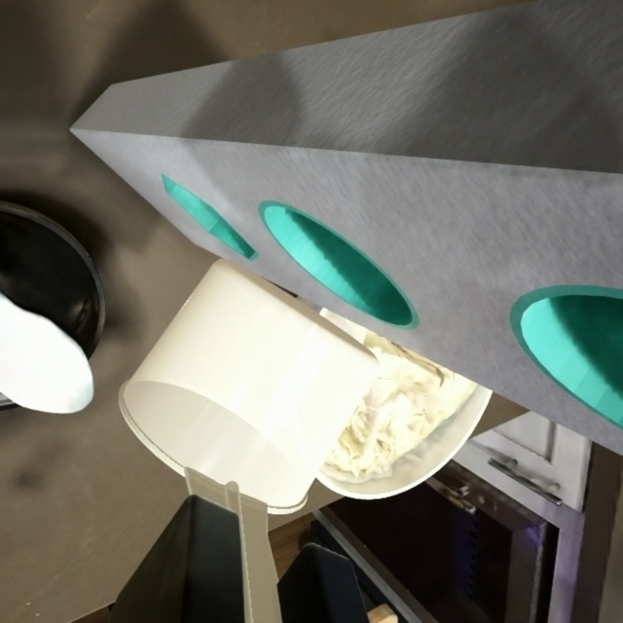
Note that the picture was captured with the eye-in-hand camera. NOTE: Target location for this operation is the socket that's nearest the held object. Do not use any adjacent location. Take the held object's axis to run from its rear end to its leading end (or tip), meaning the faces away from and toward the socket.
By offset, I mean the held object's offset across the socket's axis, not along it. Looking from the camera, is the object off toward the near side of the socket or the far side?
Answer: Near side

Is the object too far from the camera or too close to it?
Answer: Too close to the camera, by 12 mm.

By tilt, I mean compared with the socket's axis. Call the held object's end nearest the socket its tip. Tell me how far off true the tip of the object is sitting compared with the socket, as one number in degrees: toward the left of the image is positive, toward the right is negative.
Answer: 5°

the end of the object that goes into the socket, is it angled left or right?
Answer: left

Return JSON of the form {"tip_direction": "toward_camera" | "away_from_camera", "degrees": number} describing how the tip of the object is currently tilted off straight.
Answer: {"tip_direction": "toward_camera", "degrees": 11}
